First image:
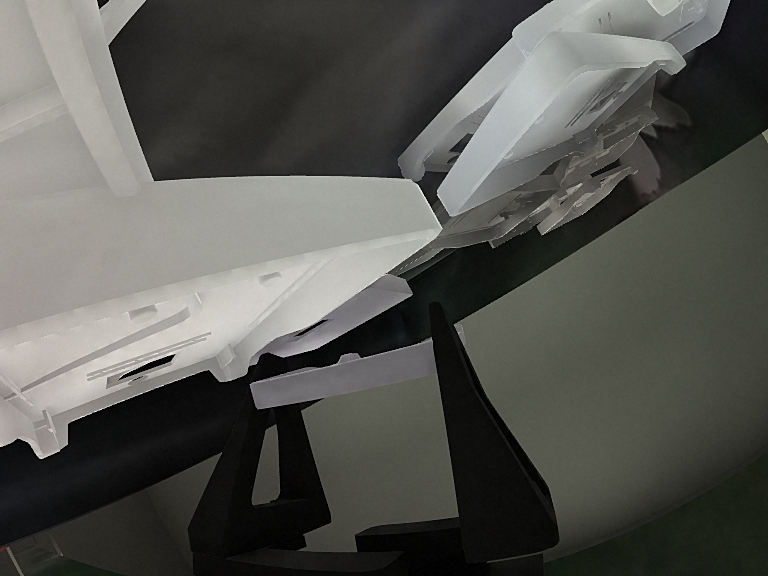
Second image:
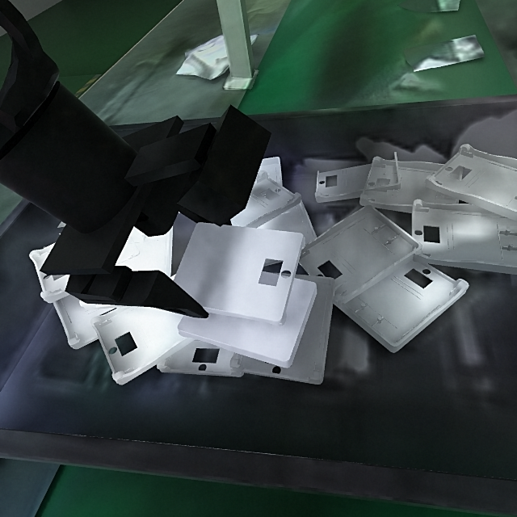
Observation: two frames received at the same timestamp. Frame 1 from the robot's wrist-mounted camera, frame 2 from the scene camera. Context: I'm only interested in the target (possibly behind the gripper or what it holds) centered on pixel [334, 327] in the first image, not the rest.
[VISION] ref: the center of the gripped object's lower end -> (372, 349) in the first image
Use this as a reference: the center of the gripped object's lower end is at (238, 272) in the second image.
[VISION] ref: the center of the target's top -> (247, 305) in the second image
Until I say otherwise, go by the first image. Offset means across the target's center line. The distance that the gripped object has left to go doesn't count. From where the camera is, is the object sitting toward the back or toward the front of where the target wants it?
front
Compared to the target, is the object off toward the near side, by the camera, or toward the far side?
Toward the near side, 14.3 mm.
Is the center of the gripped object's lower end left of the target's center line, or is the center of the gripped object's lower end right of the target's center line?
right
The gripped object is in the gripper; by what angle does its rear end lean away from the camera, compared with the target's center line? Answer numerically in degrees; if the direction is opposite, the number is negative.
3
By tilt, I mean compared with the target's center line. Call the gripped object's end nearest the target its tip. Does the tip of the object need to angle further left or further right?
Further left
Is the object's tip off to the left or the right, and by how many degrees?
The right, 13°
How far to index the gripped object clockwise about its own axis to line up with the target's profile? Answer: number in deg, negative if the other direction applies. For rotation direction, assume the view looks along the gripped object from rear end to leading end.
3
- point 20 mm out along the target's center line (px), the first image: (354, 366)
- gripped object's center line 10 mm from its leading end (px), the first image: (378, 372)
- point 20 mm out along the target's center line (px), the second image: (242, 289)
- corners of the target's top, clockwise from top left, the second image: (215, 260), (318, 282), (289, 363), (174, 329)
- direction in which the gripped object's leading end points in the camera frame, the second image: [0.24, 0.48, 0.84]
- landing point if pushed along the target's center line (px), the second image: (242, 287)
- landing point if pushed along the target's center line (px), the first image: (353, 312)
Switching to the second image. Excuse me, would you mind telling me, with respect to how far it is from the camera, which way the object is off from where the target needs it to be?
Too far from the camera
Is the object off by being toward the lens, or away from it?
Away from the lens, 17.7 mm.
